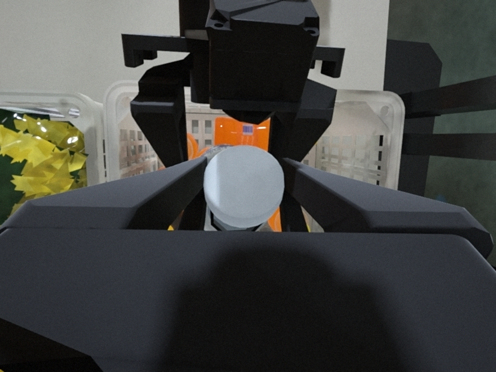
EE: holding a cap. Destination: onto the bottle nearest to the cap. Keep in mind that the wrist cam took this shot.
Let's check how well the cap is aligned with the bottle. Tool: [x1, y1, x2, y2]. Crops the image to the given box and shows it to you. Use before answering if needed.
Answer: [140, 110, 310, 280]
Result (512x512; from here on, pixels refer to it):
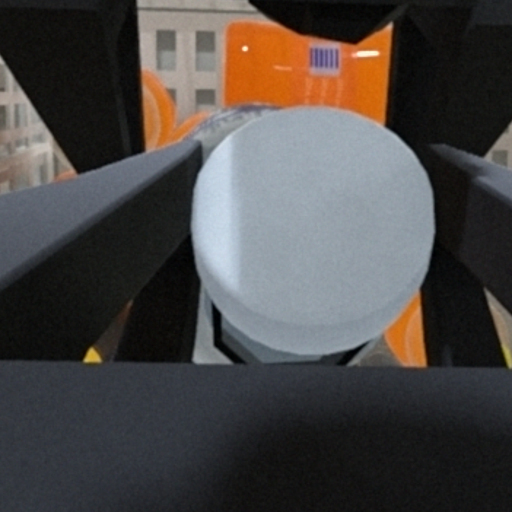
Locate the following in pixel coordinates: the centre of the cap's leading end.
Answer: [311, 246]
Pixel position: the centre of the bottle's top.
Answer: [292, 309]
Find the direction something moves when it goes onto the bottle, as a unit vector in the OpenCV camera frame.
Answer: [-0.12, -0.16, 0.98]
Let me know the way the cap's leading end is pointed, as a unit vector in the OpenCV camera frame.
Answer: [-0.04, 0.43, 0.90]
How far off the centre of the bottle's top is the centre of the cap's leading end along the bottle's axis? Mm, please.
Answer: Unclear from nearly end-on: probably 0 to 14 mm. A side view would help.
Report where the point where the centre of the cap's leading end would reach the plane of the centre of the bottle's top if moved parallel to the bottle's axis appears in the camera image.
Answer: [303, 234]
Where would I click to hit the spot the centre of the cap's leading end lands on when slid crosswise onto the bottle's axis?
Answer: [299, 327]
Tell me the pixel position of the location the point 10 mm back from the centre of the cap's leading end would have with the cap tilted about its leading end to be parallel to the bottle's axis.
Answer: [320, 261]
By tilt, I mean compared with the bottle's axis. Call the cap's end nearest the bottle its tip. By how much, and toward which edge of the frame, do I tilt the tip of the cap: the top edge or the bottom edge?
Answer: 34° toward the top edge
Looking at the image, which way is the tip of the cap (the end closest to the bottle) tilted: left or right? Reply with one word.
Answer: right
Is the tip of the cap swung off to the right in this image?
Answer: Yes.
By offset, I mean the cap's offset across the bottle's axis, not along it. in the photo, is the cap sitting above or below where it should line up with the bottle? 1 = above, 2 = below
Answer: 1
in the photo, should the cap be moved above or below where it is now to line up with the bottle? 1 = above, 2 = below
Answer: 2
